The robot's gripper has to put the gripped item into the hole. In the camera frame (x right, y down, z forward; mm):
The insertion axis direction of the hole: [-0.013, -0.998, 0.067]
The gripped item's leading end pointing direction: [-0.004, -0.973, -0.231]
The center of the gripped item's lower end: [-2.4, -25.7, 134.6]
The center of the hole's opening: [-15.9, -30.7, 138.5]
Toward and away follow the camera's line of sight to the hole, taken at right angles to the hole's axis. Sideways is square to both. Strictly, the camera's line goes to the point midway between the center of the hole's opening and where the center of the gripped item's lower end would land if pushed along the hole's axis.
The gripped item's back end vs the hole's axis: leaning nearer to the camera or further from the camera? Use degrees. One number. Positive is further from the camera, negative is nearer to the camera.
+17

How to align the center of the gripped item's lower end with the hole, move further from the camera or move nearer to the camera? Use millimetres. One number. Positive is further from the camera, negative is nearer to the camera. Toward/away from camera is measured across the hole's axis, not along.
+4

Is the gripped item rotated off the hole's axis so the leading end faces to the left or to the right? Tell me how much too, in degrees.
left, 1°

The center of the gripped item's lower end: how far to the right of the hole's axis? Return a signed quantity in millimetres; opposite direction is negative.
+13
